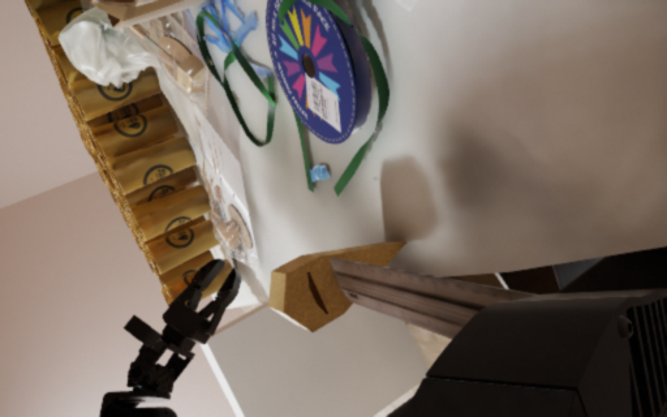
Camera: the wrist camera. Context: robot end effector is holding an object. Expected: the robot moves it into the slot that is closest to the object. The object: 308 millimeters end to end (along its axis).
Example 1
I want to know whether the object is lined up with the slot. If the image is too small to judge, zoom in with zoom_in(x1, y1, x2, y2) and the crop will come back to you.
zoom_in(280, 190, 480, 390)
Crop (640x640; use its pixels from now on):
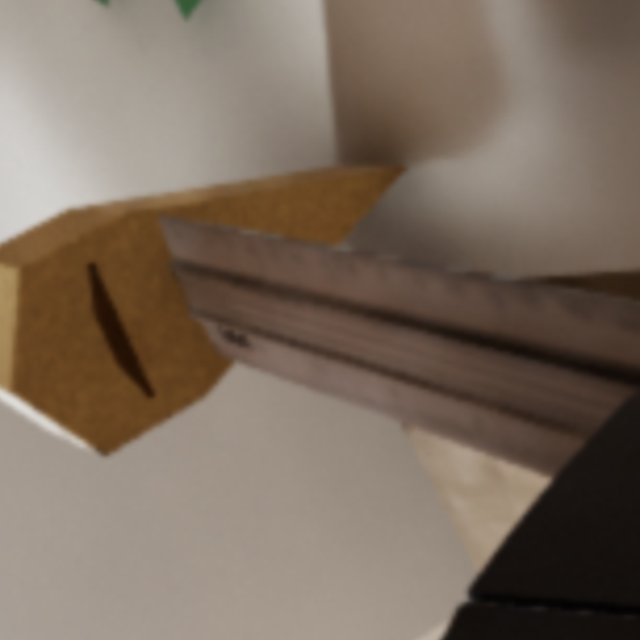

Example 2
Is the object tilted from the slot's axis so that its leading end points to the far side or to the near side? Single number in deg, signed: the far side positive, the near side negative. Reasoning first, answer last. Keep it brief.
Leading end at [185, 288]
50 mm back along its center line: [289, 317]
If it were straight, that would be at [300, 307]
The difference has a component of 8.4 px to the near side
At about 5.07 px/mm, that's 8.4 / 5.07 = 1.7 mm
Its rear end leans asin(1.7 / 50) = 2° that way, so its leading end points to the far side
Final answer: 2

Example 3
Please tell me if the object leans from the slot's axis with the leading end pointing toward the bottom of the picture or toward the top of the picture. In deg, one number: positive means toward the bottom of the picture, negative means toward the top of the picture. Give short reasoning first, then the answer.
Leading end at [185, 288]
50 mm back along its center line: [289, 317]
If it were straight, that would be at [300, 307]
The difference has a component of 12.2 px toward the bottom of the picture
At about 5.75 px/mm, that's 12.2 / 5.75 = 2.1 mm
Its rear end leans asin(2.1 / 50) = 2° that way, so its leading end points toward the top of the picture
Final answer: -2
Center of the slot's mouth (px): [115, 334]
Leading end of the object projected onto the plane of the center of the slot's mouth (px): [127, 278]
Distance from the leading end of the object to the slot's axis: 12.5 mm
